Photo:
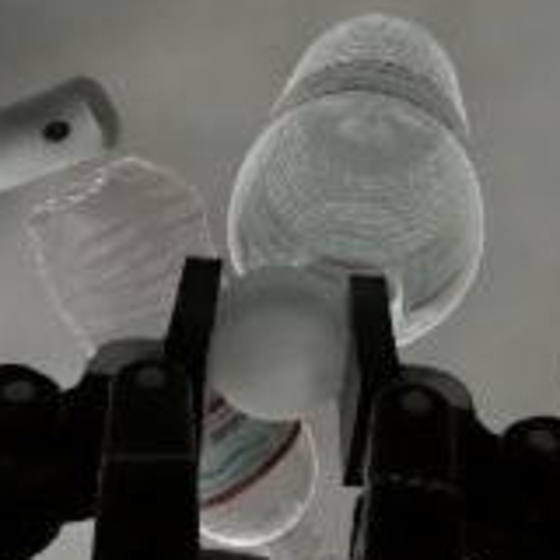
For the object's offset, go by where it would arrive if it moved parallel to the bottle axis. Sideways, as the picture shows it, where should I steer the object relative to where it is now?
Further right
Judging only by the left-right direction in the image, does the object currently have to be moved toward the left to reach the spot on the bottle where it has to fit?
No
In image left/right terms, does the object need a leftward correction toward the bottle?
No
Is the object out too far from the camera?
Yes
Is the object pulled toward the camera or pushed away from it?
pushed
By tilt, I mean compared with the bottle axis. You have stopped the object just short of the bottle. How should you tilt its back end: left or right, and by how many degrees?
Left, 6°
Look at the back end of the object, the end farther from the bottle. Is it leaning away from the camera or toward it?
Toward it
